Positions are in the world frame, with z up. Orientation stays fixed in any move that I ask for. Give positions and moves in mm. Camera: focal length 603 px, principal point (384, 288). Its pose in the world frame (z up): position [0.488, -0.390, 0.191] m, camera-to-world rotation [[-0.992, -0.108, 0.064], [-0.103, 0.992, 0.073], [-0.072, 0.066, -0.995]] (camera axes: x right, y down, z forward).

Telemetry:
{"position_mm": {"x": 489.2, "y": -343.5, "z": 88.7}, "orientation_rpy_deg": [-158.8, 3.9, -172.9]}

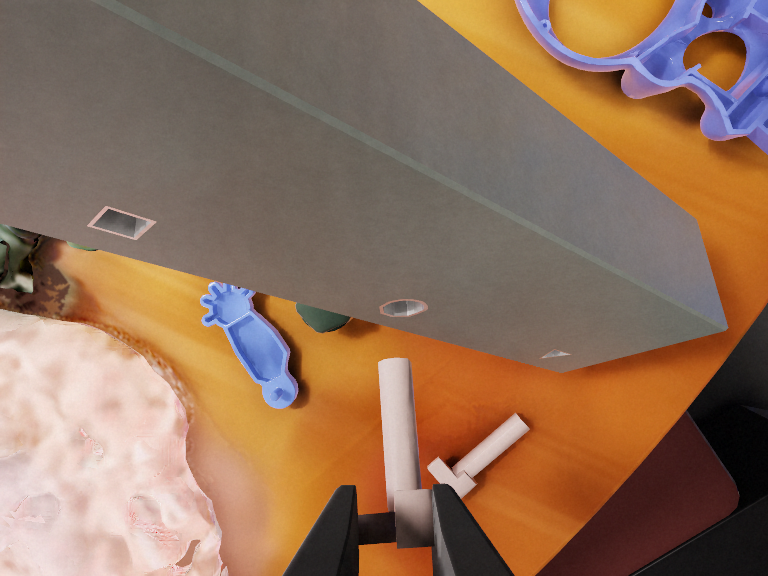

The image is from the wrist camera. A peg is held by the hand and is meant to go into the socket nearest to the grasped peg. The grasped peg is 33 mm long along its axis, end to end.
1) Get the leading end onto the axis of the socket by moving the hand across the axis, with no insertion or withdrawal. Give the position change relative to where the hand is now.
{"x": -2.2, "y": -2.0, "z": 3.0}
